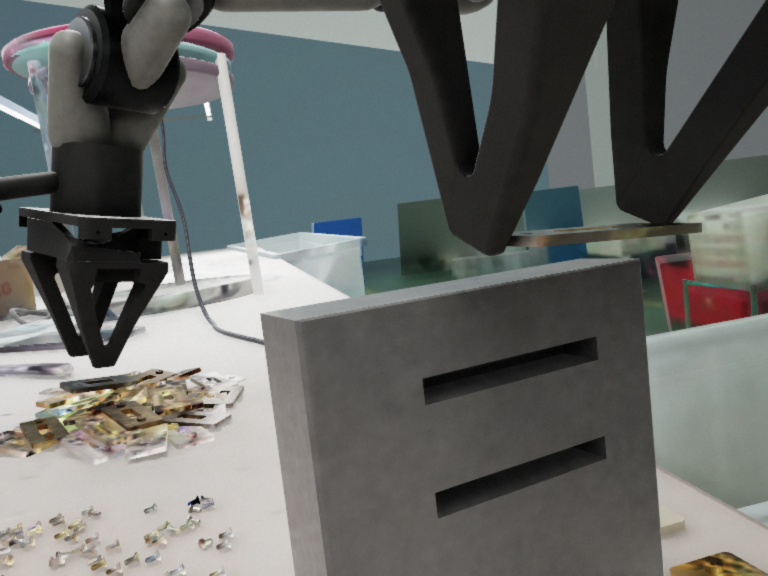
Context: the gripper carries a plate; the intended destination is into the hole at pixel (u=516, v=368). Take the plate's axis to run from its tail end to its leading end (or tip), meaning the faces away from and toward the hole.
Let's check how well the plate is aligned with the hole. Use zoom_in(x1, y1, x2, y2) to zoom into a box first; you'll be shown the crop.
zoom_in(298, 0, 768, 470)
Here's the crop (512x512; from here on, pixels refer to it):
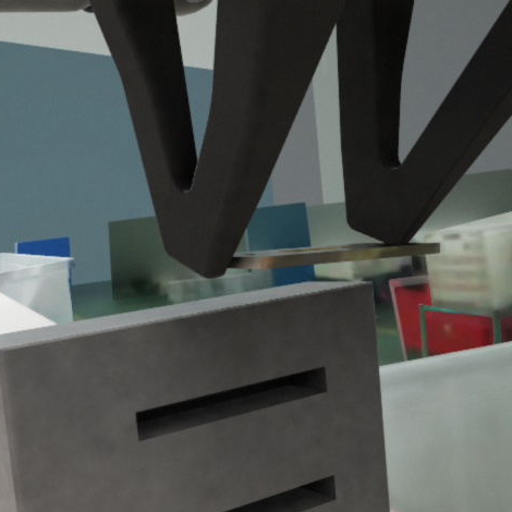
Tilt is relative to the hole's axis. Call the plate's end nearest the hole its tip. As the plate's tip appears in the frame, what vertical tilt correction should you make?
Tip tilted down
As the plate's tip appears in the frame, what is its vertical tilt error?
Tip tilted up
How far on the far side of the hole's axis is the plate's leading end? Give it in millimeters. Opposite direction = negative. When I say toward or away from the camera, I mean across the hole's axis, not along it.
1.3
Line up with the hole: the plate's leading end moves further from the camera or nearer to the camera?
nearer
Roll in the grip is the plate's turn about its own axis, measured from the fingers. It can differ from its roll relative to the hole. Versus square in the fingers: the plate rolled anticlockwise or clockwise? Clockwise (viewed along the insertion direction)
clockwise
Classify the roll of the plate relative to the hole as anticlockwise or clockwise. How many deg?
3° clockwise
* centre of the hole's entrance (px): (238, 401)
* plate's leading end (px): (278, 254)
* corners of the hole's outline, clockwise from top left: (135, 412), (324, 366), (327, 391), (138, 441)
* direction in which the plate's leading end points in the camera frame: [-0.49, -0.07, 0.87]
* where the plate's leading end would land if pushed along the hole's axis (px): (255, 255)
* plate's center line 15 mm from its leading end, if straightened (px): (334, 251)
